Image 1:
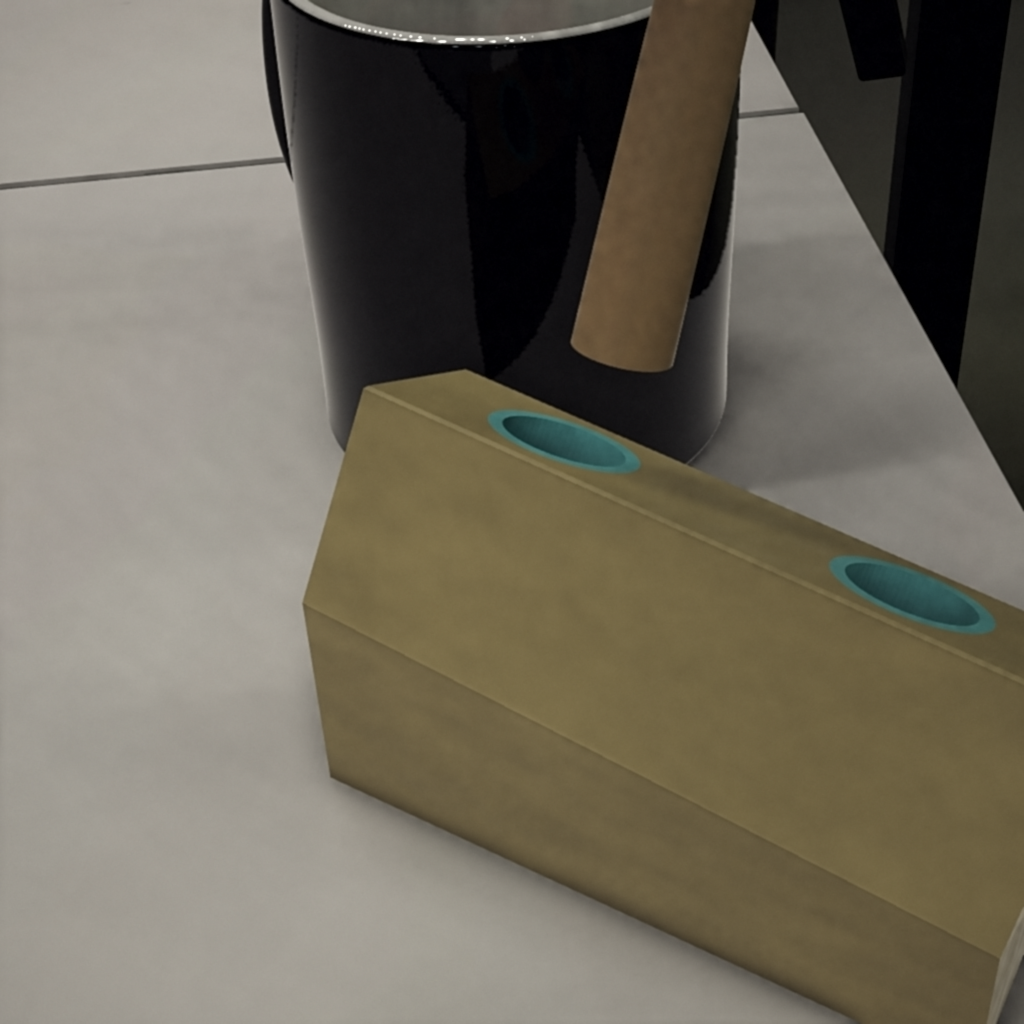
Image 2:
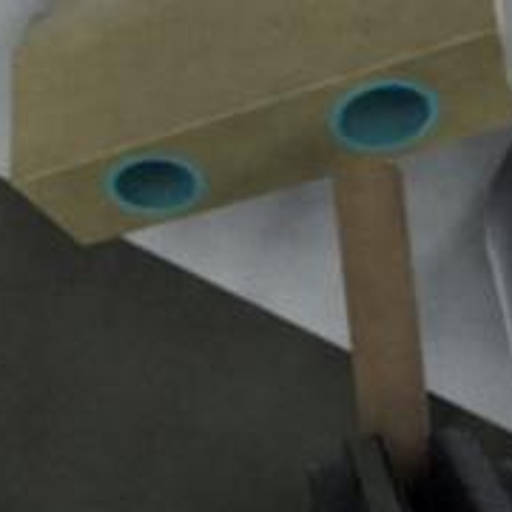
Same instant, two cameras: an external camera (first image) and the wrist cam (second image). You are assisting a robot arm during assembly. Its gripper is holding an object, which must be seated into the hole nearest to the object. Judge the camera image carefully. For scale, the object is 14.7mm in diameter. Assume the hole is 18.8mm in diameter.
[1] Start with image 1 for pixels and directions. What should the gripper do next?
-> Swing the object's rear end 4.9 deg to the right and 5.7 deg away from the viewer, pivoting on its leading end. Move the object 3.9 mm to the left and 2.5 mm away from the viewer. Then guide it straight in.
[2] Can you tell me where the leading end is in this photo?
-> (622, 352)
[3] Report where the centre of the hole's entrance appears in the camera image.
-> (564, 440)
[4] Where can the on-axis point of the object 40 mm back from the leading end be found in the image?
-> (688, 69)
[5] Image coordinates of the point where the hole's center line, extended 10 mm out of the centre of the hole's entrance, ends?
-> (585, 376)
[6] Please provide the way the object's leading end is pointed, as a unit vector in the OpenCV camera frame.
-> [-0.20, 0.90, 0.39]
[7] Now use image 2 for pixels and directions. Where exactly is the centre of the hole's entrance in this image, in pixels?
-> (384, 117)
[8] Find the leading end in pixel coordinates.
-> (368, 185)
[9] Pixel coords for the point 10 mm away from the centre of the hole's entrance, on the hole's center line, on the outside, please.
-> (388, 158)
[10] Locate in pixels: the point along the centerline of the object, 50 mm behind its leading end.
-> (392, 397)
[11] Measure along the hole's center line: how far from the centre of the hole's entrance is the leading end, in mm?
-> 15.5 mm
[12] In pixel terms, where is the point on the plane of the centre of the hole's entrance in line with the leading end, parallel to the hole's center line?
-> (362, 120)
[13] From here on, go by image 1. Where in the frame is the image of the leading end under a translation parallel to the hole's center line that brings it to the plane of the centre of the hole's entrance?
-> (588, 453)
